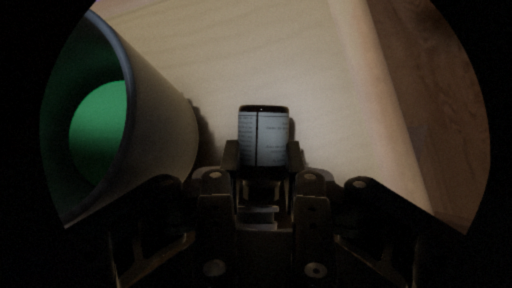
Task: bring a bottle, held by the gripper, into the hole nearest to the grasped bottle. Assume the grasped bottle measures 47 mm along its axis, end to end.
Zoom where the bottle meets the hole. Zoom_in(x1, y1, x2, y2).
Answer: zoom_in(180, 90, 340, 250)
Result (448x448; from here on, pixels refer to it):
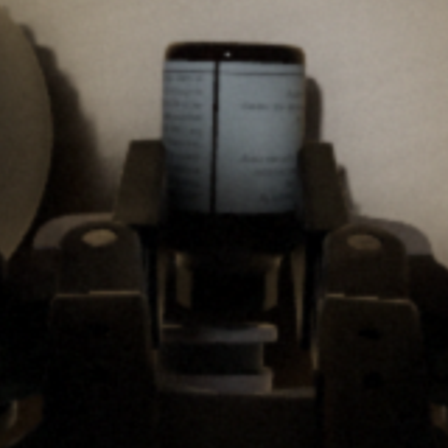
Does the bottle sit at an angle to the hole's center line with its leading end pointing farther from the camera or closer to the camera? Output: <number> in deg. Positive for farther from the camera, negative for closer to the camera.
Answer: 11
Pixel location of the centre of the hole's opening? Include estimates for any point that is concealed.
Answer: (209, 324)
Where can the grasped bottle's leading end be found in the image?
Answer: (226, 302)
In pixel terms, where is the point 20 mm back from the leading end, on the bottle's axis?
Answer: (230, 194)
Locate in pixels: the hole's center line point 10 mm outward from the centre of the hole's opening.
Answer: (210, 269)
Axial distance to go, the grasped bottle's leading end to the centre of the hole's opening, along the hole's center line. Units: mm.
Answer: 4.0 mm
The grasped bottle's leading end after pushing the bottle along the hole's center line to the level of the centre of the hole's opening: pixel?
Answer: (226, 324)
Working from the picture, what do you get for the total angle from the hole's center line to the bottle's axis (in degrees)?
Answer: 11
